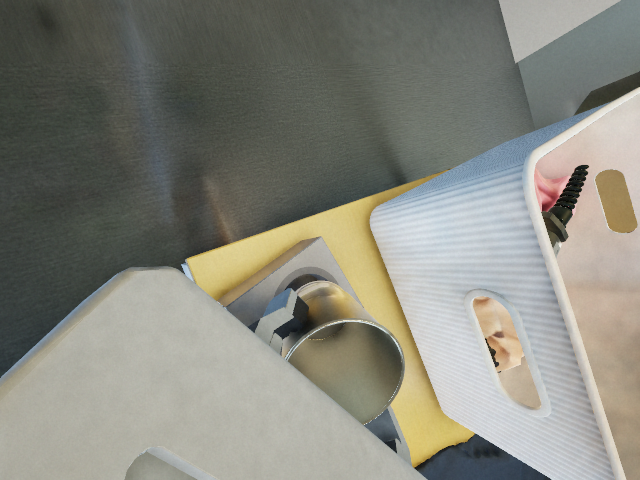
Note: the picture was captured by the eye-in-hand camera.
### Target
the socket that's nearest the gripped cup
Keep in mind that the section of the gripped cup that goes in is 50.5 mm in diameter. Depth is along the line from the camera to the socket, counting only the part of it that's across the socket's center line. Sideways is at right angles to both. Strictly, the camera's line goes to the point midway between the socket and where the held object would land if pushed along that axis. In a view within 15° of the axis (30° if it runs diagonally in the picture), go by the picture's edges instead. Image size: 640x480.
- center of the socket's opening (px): (310, 306)
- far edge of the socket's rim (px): (336, 314)
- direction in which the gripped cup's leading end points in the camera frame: [-0.18, -0.21, 0.96]
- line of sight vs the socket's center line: 28°
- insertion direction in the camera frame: [-0.49, 0.09, 0.87]
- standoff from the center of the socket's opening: 13.6 mm
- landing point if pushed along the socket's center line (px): (310, 307)
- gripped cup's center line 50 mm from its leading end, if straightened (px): (359, 321)
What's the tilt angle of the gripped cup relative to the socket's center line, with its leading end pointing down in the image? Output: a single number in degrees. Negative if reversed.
-23
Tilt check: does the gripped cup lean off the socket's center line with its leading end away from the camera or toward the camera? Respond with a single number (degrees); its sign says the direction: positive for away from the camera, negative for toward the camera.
11
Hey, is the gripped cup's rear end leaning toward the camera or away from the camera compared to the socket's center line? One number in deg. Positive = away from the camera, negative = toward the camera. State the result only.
-11
